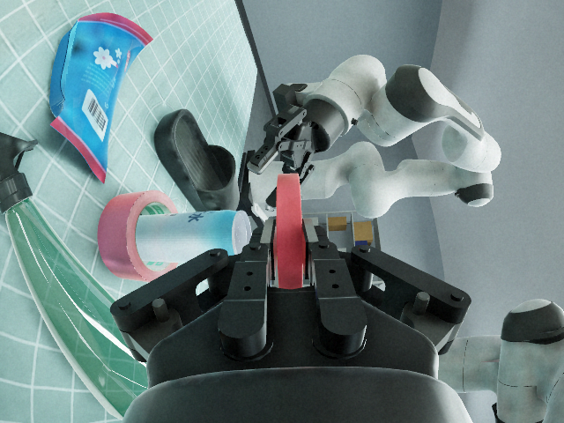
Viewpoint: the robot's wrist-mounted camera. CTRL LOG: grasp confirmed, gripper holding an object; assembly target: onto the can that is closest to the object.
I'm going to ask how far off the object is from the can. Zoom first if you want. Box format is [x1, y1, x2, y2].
[160, 120, 340, 300]
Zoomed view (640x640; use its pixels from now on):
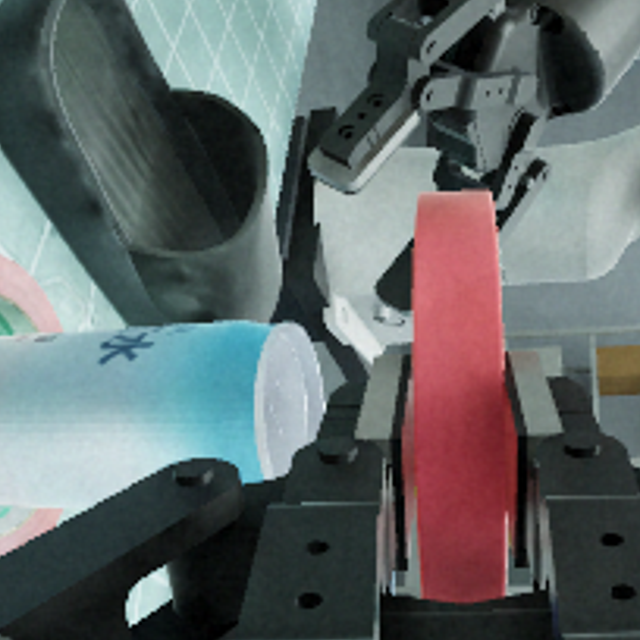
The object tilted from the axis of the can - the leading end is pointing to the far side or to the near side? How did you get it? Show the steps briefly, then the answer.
If it were straight, the object would be seen about 79° from end-on
It's seen about 88° from end-on
Its rear end leans 88 - 79 = 9° to the far side, so its leading end points to the near side
Answer: near side
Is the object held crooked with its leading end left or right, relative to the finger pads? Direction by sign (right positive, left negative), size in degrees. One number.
-89
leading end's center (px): (425, 418)
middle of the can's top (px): (297, 416)
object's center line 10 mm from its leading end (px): (472, 417)
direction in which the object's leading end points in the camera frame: [-1.00, 0.03, 0.03]
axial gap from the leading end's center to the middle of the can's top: 40.9 mm
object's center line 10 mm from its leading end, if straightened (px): (471, 416)
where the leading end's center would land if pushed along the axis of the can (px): (249, 423)
